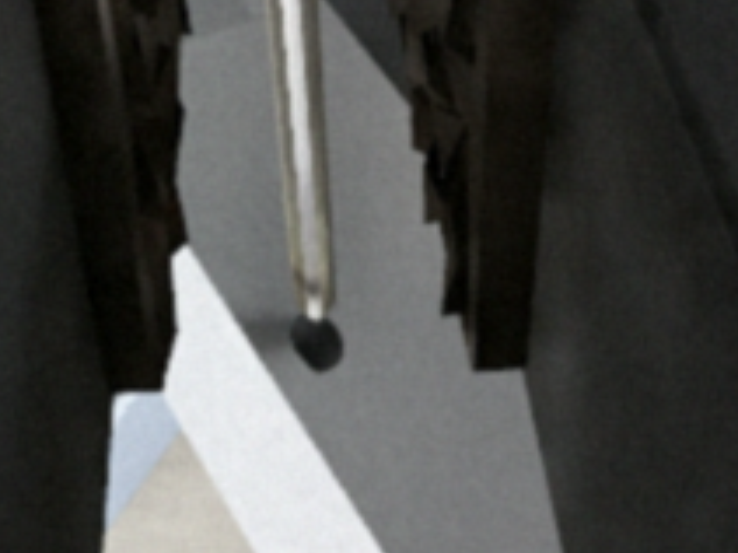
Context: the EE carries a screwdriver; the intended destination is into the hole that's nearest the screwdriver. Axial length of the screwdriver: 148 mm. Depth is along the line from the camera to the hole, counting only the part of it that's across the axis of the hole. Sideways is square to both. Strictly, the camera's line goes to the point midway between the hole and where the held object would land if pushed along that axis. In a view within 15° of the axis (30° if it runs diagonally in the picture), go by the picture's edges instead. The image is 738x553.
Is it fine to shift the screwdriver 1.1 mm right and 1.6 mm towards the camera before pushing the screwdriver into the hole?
No. Swing the screwdriver's rear end 20° right and 18° away from the camera, pivoting on its leading end. Then make that move, and guide it straight in.
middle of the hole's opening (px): [317, 342]
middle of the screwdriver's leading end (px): [317, 323]
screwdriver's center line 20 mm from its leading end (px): [308, 204]
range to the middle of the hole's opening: 14.4 cm
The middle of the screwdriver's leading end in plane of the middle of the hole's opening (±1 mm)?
yes
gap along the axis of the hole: 0.2 mm
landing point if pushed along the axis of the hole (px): [316, 324]
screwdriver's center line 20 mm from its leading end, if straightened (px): [407, 208]
